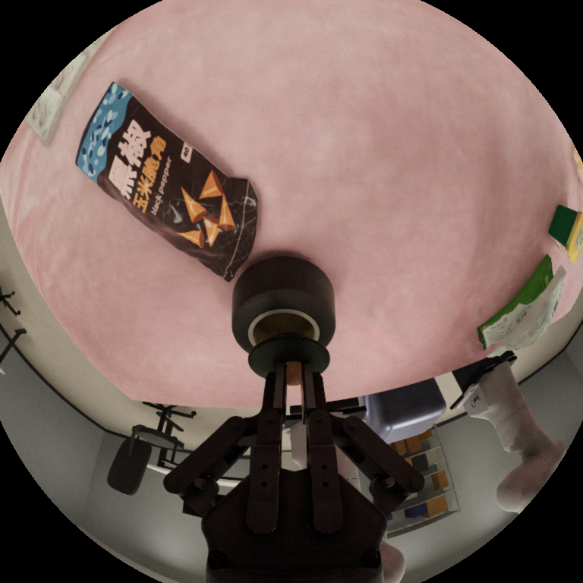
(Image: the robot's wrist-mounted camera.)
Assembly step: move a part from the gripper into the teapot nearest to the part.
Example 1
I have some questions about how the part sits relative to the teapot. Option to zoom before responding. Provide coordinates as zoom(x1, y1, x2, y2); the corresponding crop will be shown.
zoom(230, 280, 350, 400)
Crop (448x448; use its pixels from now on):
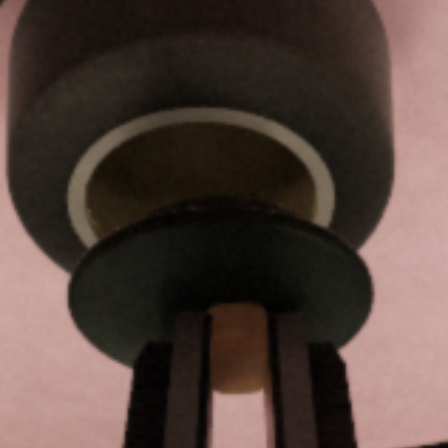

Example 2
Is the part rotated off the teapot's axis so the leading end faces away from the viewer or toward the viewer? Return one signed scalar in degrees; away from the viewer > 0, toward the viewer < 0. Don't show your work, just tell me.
-3

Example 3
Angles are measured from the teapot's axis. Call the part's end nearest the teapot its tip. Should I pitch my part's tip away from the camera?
Yes.

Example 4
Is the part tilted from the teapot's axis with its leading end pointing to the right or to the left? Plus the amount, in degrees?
1° right

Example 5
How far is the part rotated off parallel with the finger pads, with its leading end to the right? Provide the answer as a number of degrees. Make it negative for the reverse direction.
-1

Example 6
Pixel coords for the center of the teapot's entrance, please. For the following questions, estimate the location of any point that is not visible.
(201, 210)

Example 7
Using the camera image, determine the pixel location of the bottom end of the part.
(219, 260)

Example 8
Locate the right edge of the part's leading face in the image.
(321, 258)

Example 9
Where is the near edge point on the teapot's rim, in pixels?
(198, 121)

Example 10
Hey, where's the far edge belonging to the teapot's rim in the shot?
(203, 282)

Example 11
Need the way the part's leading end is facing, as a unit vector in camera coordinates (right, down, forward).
[-0.02, -0.62, 0.79]

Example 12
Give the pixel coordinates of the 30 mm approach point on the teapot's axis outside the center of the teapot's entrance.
(202, 323)

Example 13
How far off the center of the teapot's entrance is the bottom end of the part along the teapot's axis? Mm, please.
14 mm

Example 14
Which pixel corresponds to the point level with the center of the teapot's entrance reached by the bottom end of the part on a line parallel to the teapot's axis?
(218, 212)

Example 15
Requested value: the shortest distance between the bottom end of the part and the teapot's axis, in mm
4
